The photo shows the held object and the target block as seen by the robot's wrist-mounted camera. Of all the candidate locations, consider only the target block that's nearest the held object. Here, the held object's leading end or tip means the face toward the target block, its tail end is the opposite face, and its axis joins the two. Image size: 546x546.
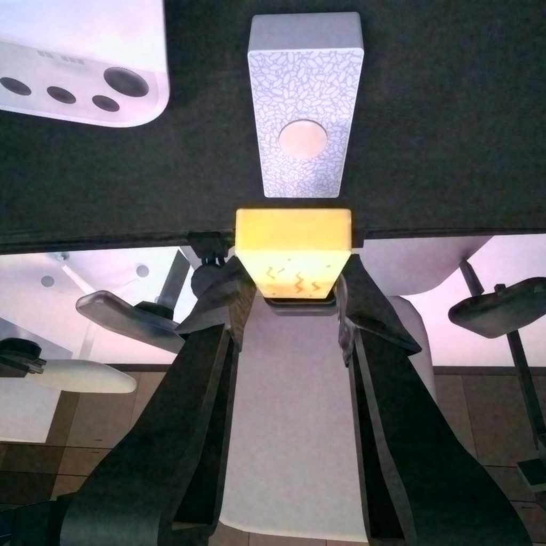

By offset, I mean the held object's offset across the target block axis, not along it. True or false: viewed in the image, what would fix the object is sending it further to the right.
True
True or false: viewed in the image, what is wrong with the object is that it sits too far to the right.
False
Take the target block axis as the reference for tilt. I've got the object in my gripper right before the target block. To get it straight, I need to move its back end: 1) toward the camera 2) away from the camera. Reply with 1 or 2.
1
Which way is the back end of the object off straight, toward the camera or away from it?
Away from the camera, by 18°.
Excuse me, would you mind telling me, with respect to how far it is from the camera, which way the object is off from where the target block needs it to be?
Too near the camera
